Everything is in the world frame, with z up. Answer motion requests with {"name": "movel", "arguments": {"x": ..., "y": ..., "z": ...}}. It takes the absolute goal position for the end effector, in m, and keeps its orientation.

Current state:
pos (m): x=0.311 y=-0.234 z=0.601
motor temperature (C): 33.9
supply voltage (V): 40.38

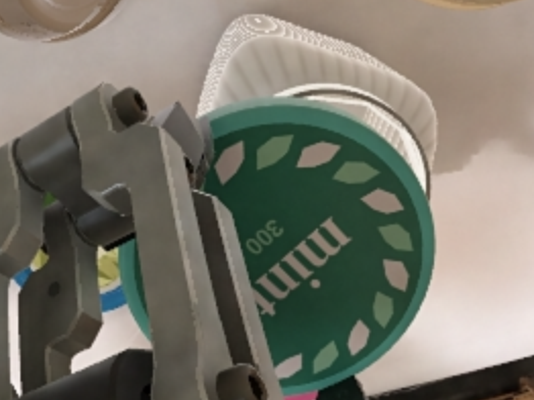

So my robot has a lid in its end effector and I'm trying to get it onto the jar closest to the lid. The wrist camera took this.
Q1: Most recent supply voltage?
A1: 40.38 V
